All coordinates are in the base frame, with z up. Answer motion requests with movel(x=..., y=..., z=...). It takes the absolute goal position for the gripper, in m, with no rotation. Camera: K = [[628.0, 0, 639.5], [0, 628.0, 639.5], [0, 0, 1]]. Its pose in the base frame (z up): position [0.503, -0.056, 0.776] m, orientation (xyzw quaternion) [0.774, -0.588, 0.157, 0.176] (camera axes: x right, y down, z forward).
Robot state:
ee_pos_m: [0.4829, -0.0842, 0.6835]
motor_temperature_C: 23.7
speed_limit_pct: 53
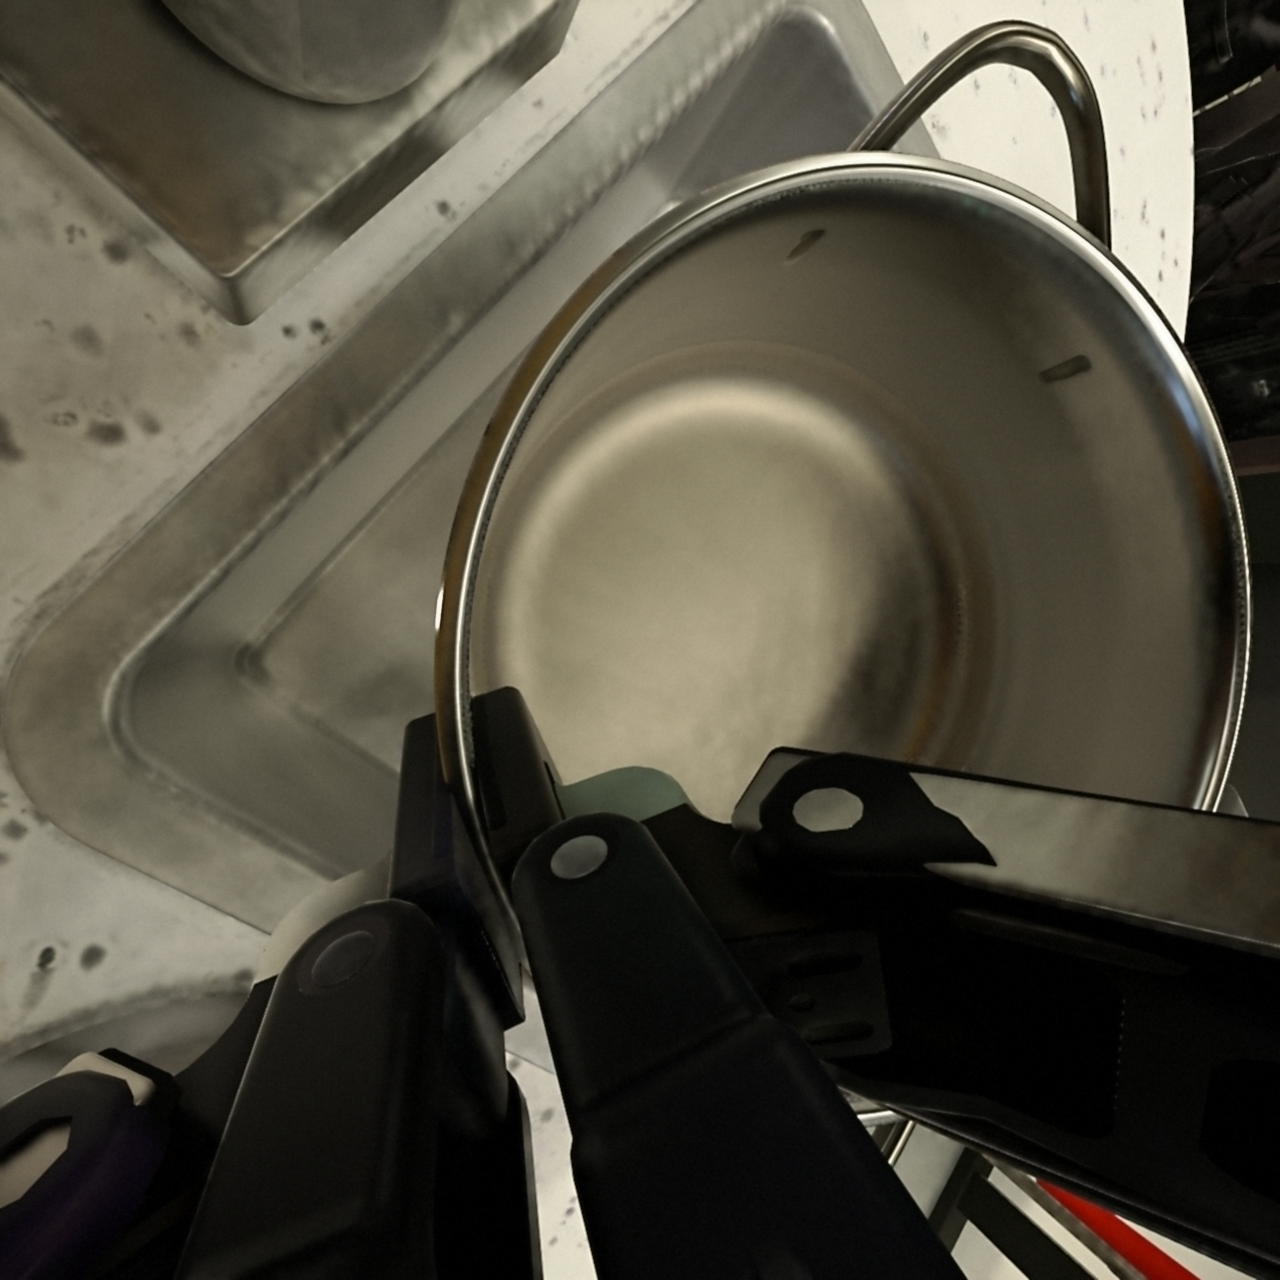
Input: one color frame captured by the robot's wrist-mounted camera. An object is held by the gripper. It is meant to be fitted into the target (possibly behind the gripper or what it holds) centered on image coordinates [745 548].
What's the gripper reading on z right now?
0.6835 m

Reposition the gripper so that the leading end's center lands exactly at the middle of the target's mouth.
movel(x=0.5063, y=-0.0906, z=0.6694)
